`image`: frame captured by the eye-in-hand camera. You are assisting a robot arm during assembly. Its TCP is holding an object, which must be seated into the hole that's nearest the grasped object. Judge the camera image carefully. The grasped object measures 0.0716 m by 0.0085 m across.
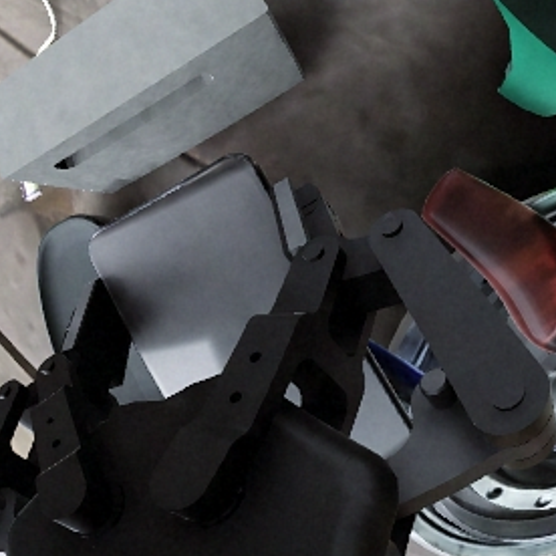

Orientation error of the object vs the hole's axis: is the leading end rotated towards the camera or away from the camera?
Towards
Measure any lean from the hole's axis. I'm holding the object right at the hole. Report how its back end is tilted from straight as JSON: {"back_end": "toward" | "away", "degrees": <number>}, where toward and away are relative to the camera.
{"back_end": "away", "degrees": 3}
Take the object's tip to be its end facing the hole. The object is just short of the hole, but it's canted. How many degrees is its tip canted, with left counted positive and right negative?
+3°
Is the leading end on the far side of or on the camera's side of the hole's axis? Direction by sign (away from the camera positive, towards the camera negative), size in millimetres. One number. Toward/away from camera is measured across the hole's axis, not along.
-7.4
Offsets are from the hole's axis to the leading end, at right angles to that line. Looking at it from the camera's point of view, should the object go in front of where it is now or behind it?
behind
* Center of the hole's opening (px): (130,125)
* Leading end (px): (159,195)
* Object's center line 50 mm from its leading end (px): (227,320)
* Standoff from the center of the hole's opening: 31.7 mm
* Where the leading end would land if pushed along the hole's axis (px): (126,119)
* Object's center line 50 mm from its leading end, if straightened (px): (221,325)
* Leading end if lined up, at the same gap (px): (161,199)
